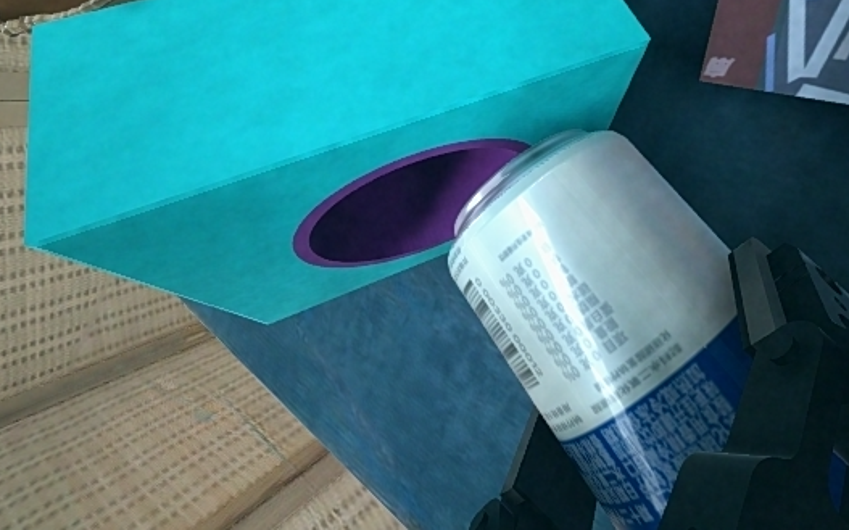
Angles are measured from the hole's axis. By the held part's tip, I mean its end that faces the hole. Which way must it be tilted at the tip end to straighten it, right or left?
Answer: right

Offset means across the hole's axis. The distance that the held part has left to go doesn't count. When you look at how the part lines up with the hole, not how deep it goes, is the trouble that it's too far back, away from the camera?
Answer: No

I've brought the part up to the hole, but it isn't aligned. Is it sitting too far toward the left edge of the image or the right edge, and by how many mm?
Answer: The right edge, 29.5 mm

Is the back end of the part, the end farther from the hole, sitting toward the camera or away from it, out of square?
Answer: Away from it

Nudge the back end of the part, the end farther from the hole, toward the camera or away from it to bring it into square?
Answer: Toward the camera

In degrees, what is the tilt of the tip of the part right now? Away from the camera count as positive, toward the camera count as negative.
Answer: -2°
